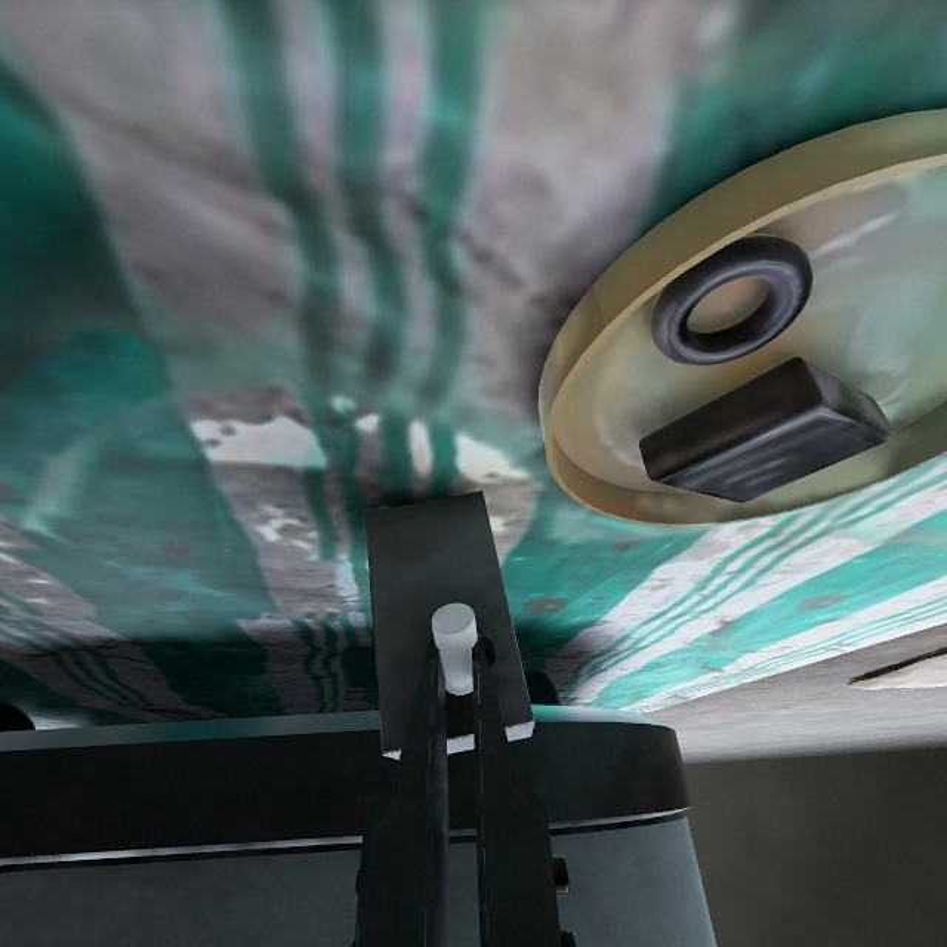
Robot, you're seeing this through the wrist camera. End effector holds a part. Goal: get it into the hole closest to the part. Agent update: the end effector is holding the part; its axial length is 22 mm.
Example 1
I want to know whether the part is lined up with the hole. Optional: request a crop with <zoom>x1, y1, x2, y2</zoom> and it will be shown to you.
<zoom>350, 590, 580, 820</zoom>
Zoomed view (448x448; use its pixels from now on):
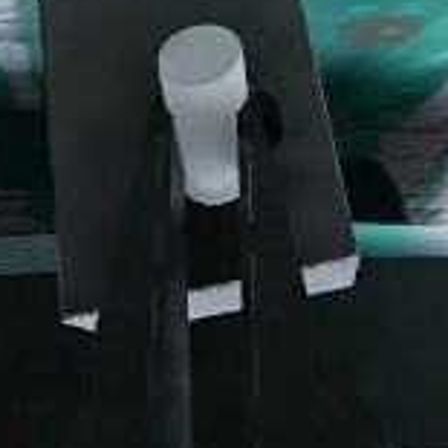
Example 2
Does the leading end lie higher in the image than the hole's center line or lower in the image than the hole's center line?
Lower
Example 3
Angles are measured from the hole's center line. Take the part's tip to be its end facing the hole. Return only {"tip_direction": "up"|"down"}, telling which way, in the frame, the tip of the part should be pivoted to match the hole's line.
{"tip_direction": "up"}
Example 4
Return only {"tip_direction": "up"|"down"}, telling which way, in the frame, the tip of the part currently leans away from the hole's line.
{"tip_direction": "down"}
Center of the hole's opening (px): [240, 123]
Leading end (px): [218, 174]
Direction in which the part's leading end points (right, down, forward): [0.14, 0.83, 0.54]
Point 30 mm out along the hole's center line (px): [222, 60]
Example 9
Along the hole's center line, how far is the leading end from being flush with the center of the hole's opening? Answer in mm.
Unclear from nearly end-on: about 0 to 14 mm. A look from the side would help.
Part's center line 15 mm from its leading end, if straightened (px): [207, 148]
